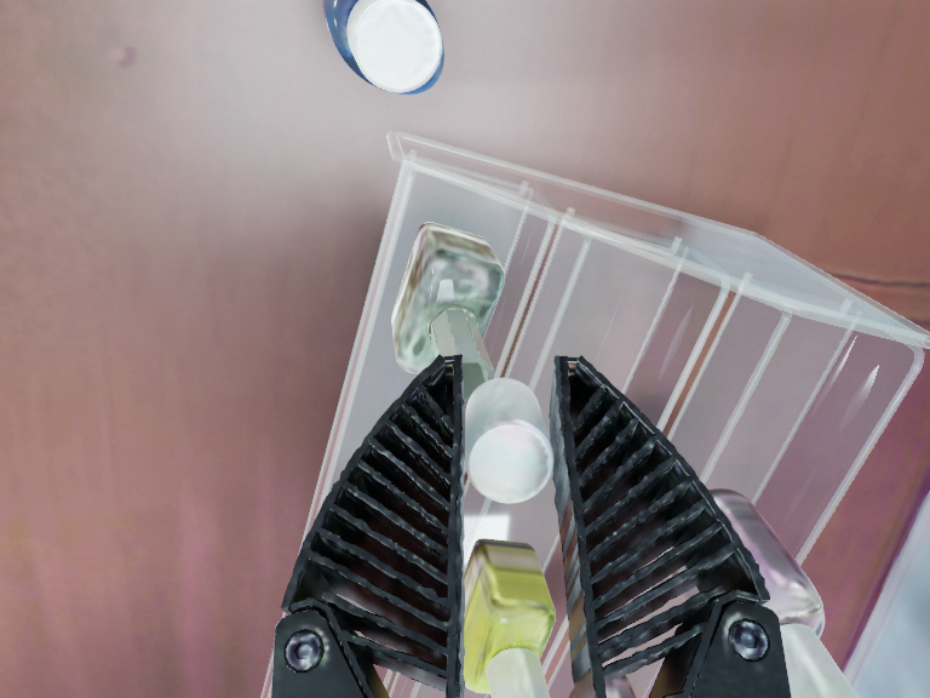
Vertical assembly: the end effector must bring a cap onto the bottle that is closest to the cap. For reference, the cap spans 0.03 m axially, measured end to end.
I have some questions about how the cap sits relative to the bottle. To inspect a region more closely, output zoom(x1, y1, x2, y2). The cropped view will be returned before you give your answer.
zoom(330, 300, 610, 580)
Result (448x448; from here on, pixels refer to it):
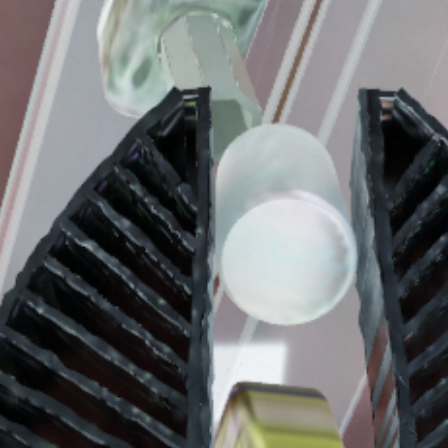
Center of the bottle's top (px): (221, 127)
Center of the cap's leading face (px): (275, 181)
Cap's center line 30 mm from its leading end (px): (287, 261)
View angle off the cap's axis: 17.2 deg
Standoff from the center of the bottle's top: 8 mm
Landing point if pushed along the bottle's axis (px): (265, 151)
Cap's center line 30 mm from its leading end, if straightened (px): (325, 319)
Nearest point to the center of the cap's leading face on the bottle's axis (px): (230, 156)
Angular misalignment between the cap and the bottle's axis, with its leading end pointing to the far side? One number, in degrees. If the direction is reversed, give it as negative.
16.2
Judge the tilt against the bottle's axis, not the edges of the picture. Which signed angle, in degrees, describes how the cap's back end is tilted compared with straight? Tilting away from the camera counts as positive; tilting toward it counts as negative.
-16.2°
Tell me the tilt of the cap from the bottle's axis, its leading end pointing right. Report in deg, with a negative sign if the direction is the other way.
4.0
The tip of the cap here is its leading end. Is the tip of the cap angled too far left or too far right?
Too far right
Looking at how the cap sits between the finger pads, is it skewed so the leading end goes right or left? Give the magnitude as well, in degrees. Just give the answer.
Left, 0.1 deg
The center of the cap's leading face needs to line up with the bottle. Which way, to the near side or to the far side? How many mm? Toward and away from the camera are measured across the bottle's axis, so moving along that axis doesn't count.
Near side, 6 mm
